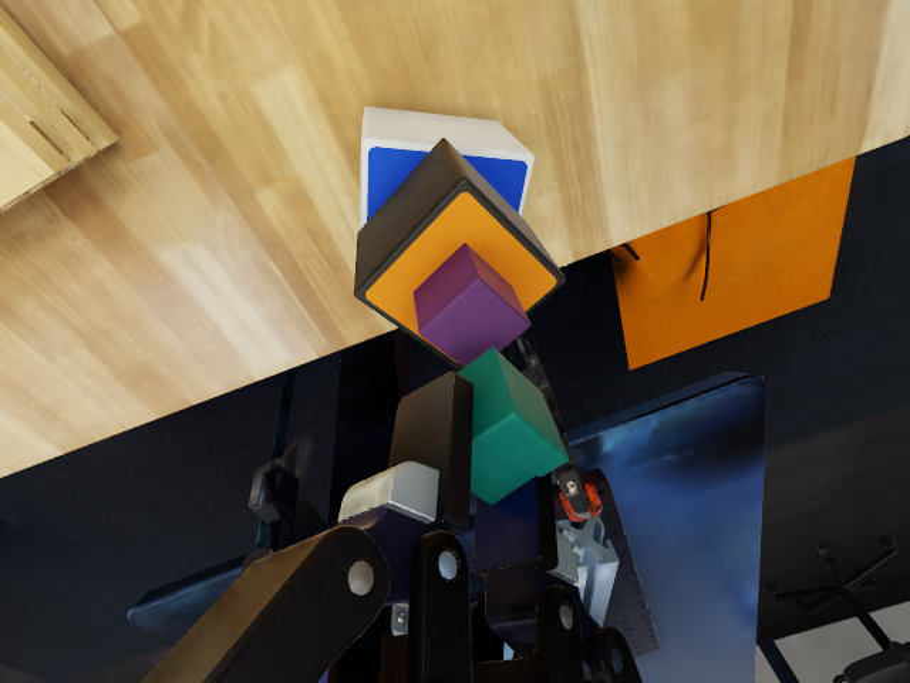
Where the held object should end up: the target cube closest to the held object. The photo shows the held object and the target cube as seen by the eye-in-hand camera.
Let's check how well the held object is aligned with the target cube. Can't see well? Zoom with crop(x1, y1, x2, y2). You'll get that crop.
crop(310, 170, 630, 490)
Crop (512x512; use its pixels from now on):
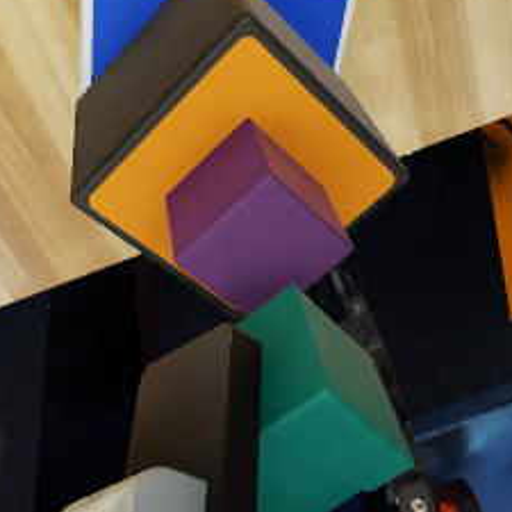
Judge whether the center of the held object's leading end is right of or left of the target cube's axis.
Left
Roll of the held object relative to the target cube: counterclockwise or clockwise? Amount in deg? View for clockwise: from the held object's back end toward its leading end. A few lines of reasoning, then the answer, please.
Across its leading end, its midline runs from (225, 395) to (334, 321)
Matched to the target cube, that would run from (228, 397) to (331, 318)
So it's rolled about 4° clockwise
So: Clockwise, 4°
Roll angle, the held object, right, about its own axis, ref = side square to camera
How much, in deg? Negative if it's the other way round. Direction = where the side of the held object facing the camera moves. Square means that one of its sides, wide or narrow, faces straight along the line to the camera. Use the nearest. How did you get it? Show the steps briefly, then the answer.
Across its leading end, its midline runs from (225, 395) to (334, 321)
Square to the camera, that would run from (211, 376) to (346, 341)
So it's rolled about 27° left
So: -27
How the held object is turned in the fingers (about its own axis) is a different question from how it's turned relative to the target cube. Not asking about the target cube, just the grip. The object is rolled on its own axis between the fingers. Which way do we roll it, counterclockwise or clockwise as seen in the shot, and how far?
Counterclockwise, 5°
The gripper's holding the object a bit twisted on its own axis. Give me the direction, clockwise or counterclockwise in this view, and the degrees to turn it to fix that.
Counterclockwise, 5°
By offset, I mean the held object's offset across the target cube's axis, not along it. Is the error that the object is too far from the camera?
Yes
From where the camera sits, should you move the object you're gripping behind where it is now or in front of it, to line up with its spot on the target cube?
In front
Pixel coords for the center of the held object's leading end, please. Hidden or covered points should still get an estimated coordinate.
(278, 359)
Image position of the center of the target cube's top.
(265, 257)
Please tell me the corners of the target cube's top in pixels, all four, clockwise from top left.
(170, 263), (270, 172), (357, 250), (261, 329)
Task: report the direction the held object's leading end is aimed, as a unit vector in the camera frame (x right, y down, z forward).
[-0.13, -0.60, 0.79]
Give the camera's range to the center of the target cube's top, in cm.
14.0 cm
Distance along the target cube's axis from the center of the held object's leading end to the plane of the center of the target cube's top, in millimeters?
16.3 mm
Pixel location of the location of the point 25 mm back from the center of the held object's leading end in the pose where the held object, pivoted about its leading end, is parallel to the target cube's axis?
(309, 469)
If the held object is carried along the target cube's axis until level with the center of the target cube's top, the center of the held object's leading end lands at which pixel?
(262, 303)
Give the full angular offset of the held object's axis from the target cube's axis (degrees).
1°
